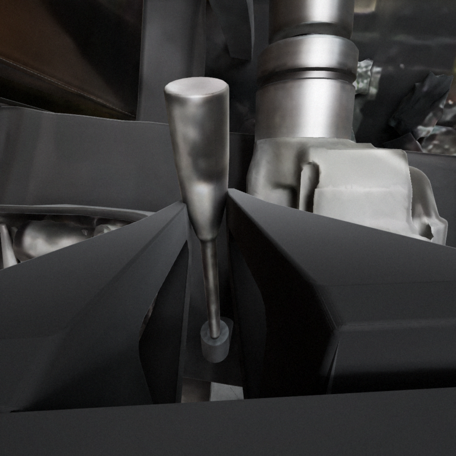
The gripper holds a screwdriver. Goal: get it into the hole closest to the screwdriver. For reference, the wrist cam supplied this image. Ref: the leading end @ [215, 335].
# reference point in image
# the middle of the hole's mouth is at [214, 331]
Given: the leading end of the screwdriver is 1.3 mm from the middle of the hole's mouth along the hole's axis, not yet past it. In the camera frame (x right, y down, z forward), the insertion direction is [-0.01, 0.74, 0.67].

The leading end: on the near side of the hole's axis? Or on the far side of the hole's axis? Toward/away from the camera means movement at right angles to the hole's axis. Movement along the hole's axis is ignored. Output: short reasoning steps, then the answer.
Leading end at [215, 335], hole at [214, 331]
Gap along the axis ≈ 1.3 mm
Pushed straight in, it lands at [215, 336]
Its miss has a component of 5.4 px to the near side
Scale that way ≈ 1.78 px/mm
Offset = 5.4 / 1.78 = 3.0 mm
Final answer: near side
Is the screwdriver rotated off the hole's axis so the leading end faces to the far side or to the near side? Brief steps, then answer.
Leading end at [215, 335]
50 mm back along its center line: [211, 278]
If it were straight, that would be at [212, 274]
The difference has a component of 4.6 px to the near side
At about 1.97 px/mm, that's 4.6 / 1.97 = 2.3 mm
Its tail end leans asin(2.3 / 50) = 3° that way, so its leading end points to the far side
Final answer: far side
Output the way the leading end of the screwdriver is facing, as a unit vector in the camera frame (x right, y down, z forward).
[0.00, 0.71, 0.70]
